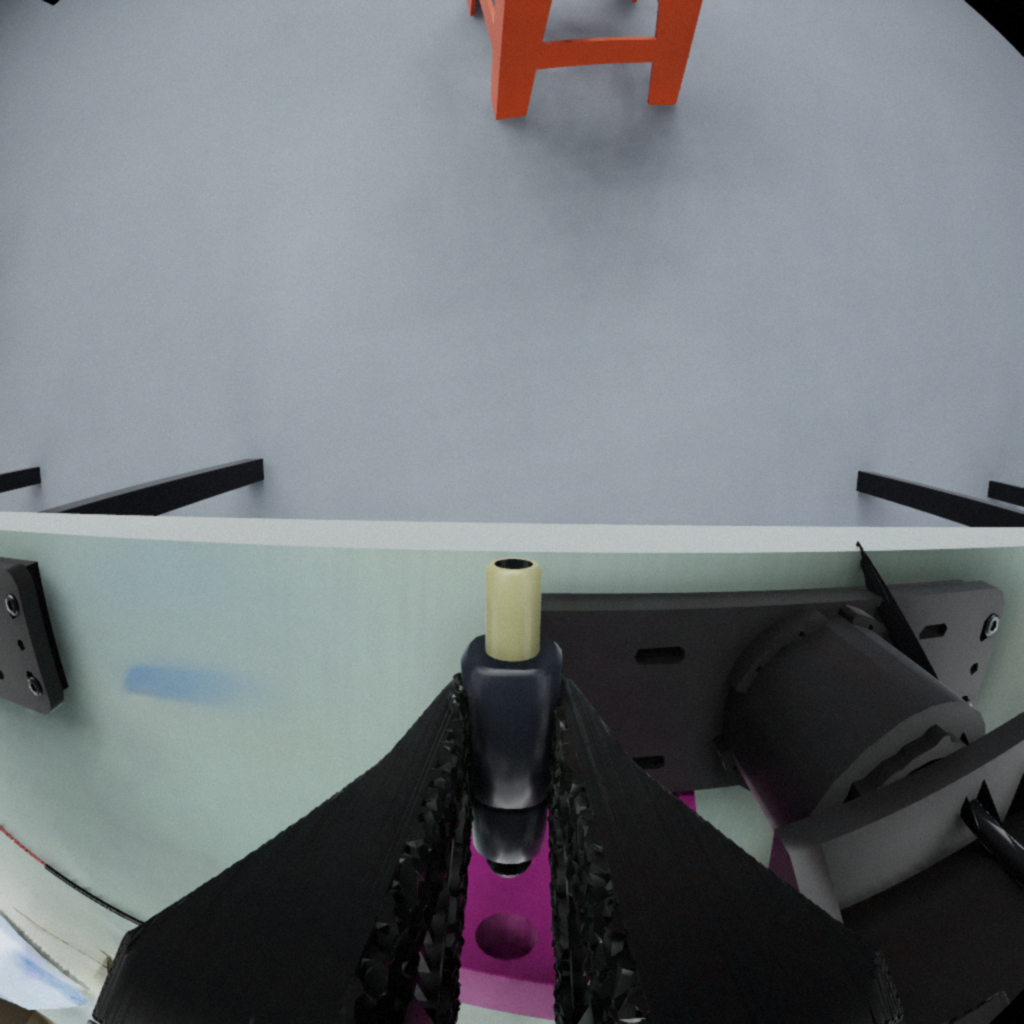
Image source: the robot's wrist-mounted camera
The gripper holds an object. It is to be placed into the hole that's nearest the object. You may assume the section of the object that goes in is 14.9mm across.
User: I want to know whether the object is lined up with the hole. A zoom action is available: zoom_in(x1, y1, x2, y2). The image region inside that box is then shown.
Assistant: zoom_in(330, 624, 730, 1024)
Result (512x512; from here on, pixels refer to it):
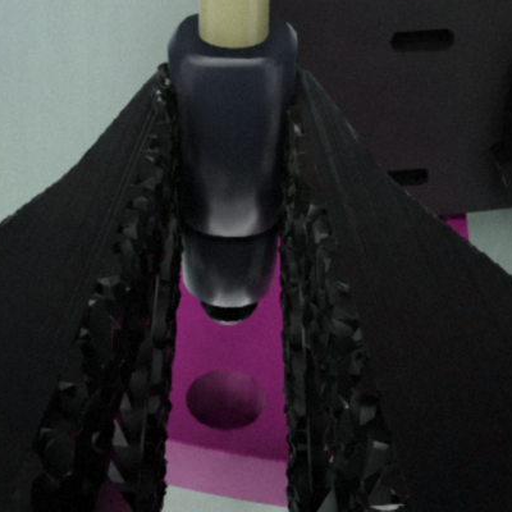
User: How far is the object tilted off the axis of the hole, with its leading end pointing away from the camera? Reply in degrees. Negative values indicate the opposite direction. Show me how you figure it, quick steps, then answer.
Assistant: Leading end at (228, 308)
50 mm back along its center line: (232, 51)
If it were straight, that would be at (237, 56)
The difference has a component of 5.3 px farther from the camera
At about 3.6 px/mm, that's 5.3 / 3.6 = 1.5 mm
Its tail end leans asin(1.5 / 50) = 2° that way, so its leading end points closer to the camera
Answer: -2
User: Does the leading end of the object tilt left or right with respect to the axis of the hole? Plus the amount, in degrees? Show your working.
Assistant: Leading end at (228, 308)
50 mm back along its center line: (232, 51)
If it were straight, that would be at (237, 56)
The difference has a component of 5.1 px left
At about 7.72 px/mm, that's 5.1 / 7.72 = 0.7 mm
Its tail end leans asin(0.7 / 50) = 1° that way, so its leading end points right
Answer: 1° right
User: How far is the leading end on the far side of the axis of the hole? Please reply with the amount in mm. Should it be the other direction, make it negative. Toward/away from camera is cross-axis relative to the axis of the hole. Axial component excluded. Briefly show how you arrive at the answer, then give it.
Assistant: Leading end at (228, 308), hole at (225, 398)
Gap along the axis ≈ 35.0 mm
Pushed straight in, it lands at (225, 410)
Its miss has a component of 11.6 px closer to the camera
Scale that way ≈ 3.83 px/mm
Offset = 11.6 / 3.83 = 3.0 mm
Answer: -3.0
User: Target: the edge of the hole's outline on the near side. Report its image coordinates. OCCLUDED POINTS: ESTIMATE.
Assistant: (224, 430)
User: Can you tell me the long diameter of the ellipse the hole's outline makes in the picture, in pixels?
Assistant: 80
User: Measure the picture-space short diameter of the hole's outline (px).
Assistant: 60
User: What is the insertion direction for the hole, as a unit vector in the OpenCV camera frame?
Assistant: [-0.03, 0.98, 0.20]
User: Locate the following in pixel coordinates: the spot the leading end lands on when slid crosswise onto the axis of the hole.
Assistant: (229, 295)
